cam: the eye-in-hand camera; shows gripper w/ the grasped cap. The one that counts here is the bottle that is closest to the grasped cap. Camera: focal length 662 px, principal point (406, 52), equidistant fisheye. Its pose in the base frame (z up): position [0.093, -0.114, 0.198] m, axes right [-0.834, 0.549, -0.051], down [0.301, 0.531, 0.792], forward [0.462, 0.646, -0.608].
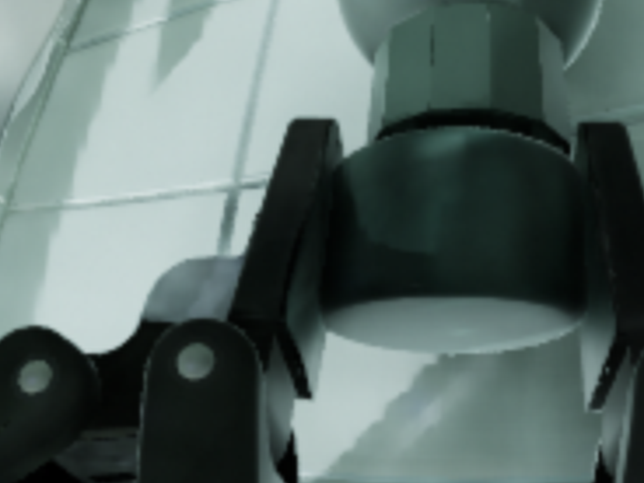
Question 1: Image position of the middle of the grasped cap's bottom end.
(457, 181)
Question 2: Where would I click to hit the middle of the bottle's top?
(468, 163)
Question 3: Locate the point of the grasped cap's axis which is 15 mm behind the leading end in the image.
(455, 273)
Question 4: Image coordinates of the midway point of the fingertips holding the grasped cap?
(456, 158)
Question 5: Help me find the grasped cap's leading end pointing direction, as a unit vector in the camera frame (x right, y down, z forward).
[0.06, -0.79, 0.62]
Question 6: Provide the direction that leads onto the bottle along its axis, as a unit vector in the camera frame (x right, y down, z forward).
[0.05, -0.79, 0.61]
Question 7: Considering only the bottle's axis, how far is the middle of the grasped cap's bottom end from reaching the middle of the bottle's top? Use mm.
4 mm
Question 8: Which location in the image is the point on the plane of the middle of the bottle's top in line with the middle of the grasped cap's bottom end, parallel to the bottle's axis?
(458, 155)
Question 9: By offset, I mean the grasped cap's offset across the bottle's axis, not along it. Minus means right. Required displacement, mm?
-2 mm
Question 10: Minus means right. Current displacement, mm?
2 mm
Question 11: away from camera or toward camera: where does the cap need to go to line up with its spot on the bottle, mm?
away from camera, 2 mm
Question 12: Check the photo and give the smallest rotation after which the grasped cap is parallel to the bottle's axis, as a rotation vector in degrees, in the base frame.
[-1, 0, 0]
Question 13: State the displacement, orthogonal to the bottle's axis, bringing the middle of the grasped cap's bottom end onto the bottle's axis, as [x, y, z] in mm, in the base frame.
[-0.3, 2.9, 0.0]
